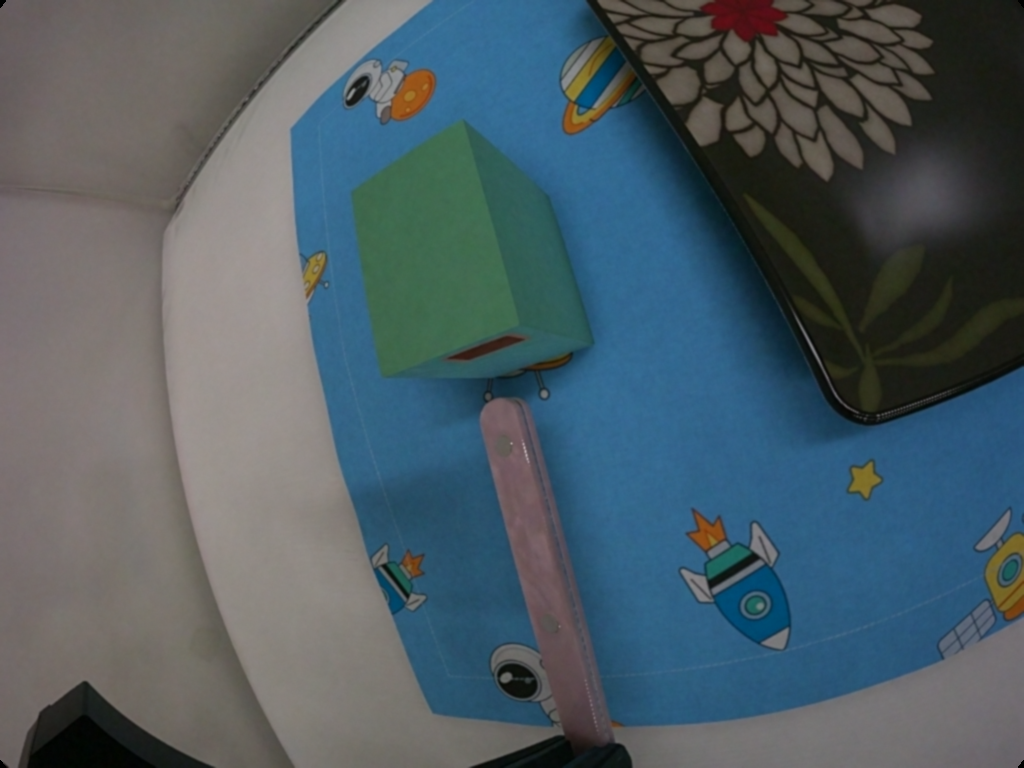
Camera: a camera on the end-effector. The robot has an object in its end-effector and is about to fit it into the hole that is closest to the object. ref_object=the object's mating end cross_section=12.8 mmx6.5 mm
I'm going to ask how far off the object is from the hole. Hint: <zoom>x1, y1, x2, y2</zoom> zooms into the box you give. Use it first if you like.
<zoom>340, 270, 630, 560</zoom>
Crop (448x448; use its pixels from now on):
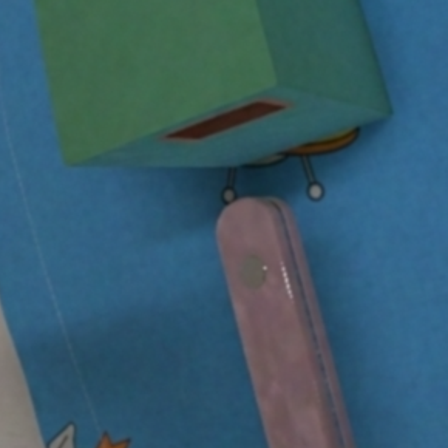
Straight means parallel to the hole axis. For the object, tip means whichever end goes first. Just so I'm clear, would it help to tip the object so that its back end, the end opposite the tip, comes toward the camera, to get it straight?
No
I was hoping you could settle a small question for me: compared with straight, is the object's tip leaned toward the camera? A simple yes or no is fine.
No
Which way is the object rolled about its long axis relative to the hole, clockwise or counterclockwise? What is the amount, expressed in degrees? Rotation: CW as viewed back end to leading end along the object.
13° counterclockwise
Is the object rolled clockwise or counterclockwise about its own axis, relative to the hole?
Counterclockwise
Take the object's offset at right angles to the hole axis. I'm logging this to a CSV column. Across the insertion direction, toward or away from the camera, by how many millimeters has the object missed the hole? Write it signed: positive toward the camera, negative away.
-6
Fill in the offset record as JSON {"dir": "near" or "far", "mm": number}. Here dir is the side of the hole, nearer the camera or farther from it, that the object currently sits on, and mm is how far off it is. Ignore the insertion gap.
{"dir": "far", "mm": 6}
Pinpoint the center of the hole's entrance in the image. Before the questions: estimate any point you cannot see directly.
[225, 121]
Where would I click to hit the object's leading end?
[247, 199]
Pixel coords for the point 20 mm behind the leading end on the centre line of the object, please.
[278, 319]
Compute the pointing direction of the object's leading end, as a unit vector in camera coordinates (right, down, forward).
[-0.25, -0.94, 0.23]
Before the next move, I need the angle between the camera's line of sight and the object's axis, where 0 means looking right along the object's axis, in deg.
78
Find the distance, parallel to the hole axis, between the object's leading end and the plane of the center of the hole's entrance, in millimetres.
12 mm
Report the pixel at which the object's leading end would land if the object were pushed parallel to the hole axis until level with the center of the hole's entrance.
[229, 127]
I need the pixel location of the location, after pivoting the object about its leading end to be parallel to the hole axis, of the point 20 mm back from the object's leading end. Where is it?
[278, 318]
